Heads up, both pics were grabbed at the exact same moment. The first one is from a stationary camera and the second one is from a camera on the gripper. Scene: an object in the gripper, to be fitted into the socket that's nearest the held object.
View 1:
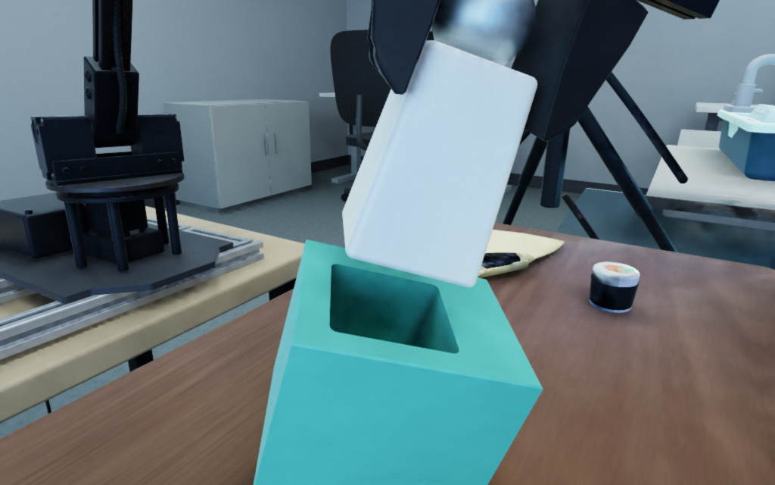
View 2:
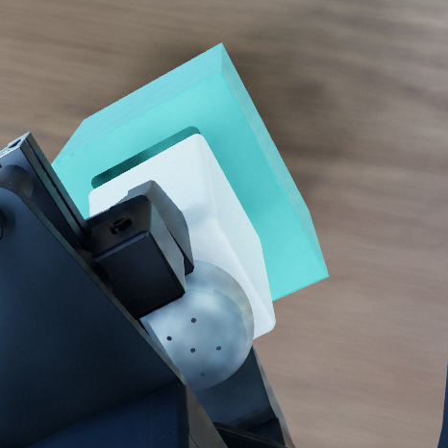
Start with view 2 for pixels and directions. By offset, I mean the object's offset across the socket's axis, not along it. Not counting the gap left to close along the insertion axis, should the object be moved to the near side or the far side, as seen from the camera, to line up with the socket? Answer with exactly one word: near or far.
far
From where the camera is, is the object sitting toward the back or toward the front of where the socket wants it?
front
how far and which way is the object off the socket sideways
1.6 mm right
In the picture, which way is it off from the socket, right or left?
right
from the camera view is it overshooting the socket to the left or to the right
to the right
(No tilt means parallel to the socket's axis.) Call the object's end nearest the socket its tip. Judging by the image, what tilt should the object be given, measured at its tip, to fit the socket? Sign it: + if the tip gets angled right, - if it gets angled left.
5°
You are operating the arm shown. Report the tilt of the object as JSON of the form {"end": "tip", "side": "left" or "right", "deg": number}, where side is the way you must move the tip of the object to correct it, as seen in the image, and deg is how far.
{"end": "tip", "side": "right", "deg": 5}
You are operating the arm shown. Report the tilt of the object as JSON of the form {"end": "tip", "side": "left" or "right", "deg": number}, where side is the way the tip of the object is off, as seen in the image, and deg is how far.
{"end": "tip", "side": "left", "deg": 5}
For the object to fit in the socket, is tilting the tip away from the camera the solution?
No
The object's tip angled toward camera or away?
away
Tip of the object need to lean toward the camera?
Yes
